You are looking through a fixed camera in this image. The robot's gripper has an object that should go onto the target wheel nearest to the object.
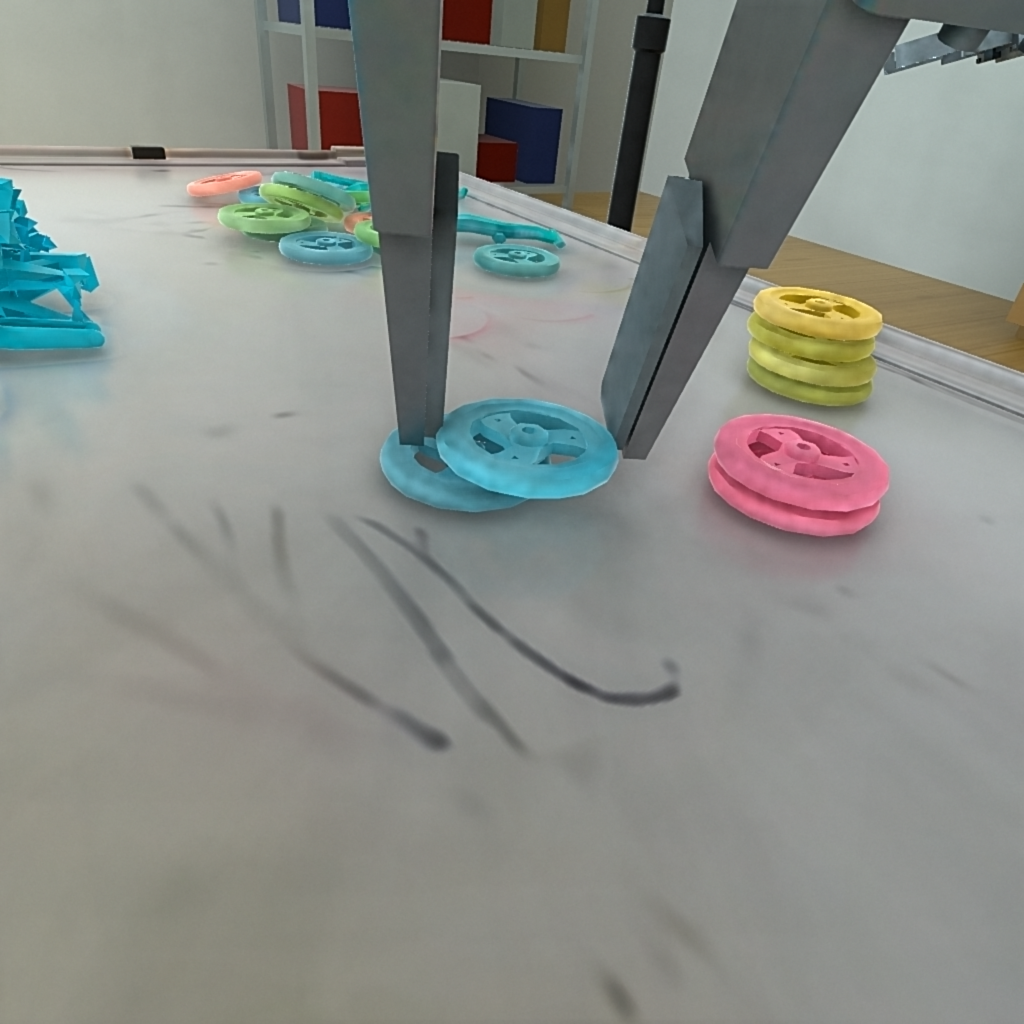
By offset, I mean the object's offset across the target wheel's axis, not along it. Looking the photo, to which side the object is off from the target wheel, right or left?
Right
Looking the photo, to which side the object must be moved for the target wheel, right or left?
Left
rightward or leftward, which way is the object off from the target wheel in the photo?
rightward
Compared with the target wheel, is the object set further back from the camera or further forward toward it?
Further forward
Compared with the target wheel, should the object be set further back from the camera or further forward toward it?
Further back
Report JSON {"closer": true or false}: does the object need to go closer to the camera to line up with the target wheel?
{"closer": false}
